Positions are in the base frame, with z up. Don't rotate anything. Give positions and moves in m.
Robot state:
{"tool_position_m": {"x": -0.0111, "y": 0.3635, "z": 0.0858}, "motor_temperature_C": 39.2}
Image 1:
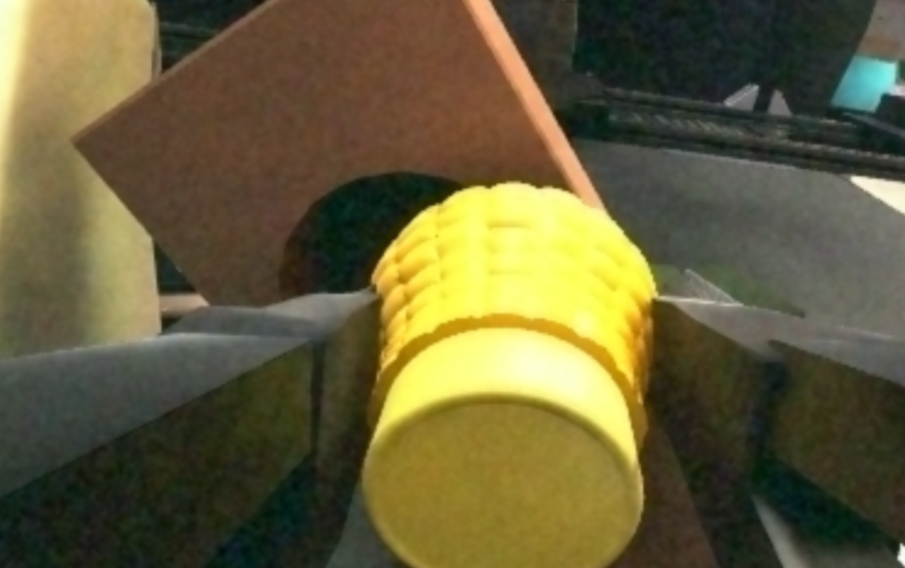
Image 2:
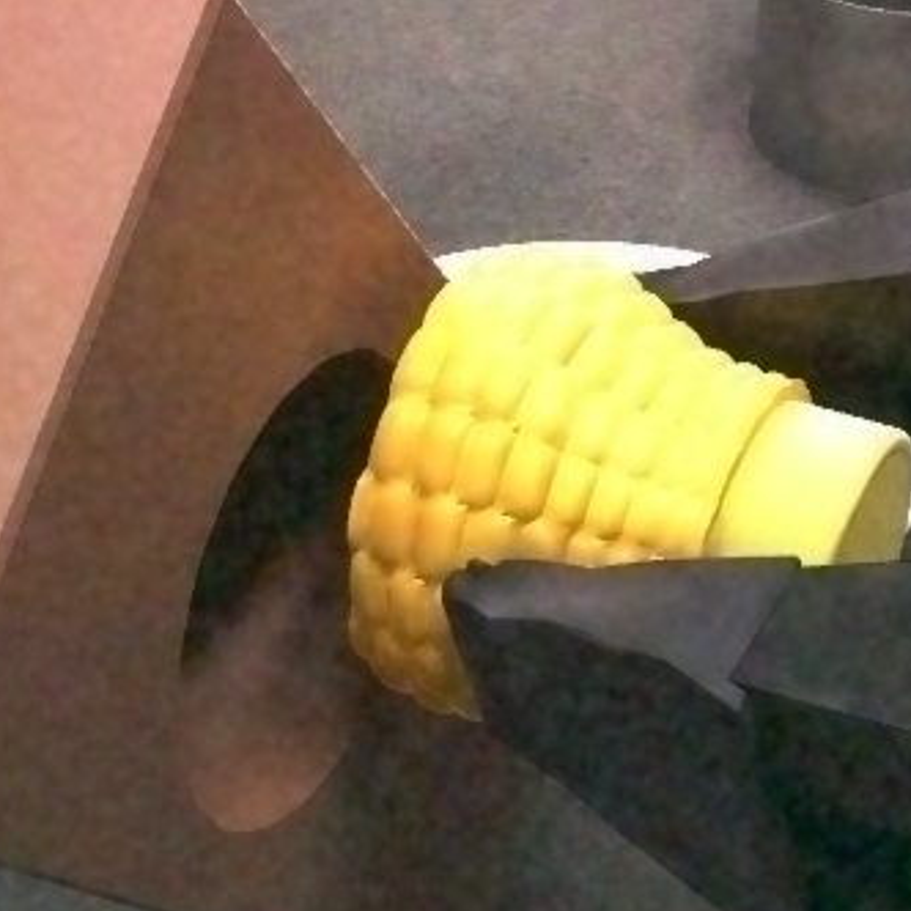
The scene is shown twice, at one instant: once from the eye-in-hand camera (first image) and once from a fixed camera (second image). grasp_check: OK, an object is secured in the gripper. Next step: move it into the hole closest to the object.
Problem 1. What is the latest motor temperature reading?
39.2 C
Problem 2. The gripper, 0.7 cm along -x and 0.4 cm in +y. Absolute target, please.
{"x": -0.0181, "y": 0.3675, "z": 0.0858}
